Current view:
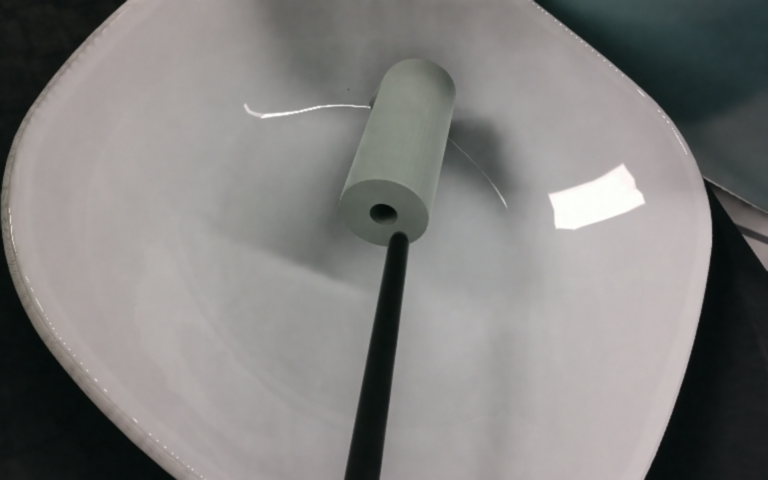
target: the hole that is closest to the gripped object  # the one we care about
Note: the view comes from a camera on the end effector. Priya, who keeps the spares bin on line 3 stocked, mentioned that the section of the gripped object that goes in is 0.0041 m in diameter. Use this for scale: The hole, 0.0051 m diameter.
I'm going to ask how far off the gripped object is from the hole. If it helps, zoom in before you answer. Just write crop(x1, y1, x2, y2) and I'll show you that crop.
crop(300, 160, 490, 350)
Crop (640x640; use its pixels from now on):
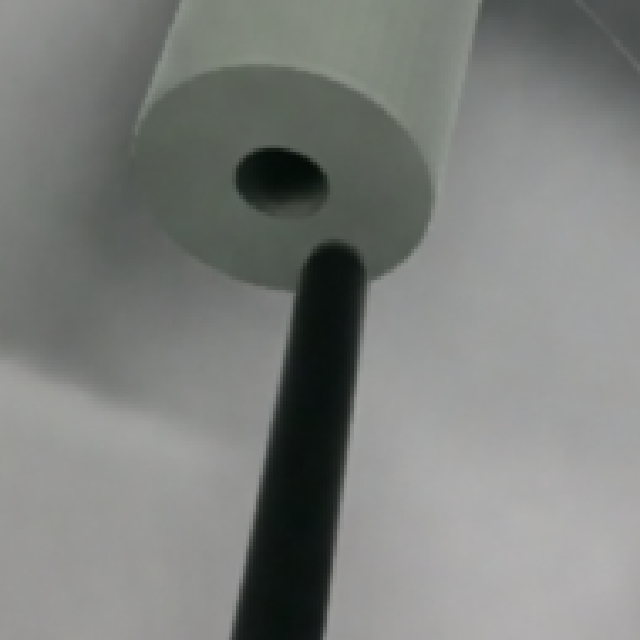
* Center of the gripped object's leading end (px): (337, 255)
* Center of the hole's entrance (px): (281, 184)
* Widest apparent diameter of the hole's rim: 96 px
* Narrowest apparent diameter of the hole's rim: 69 px
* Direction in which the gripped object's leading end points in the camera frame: [0.13, -0.69, 0.71]
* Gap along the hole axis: 3 mm
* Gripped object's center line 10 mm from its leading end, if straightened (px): (303, 393)
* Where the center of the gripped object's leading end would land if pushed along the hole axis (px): (346, 219)
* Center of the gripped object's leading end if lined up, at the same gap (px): (271, 219)
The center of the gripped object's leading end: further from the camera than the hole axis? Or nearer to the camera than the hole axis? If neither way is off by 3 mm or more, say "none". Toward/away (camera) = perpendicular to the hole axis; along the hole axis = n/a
none
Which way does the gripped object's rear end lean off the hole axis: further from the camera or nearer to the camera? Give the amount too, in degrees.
2° nearer
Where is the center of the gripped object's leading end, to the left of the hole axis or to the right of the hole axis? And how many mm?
4 mm right
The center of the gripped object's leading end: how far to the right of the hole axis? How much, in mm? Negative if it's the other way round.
4
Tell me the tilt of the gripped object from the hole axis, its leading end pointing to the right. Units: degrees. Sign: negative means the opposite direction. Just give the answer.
-4
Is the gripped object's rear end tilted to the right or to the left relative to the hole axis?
Right
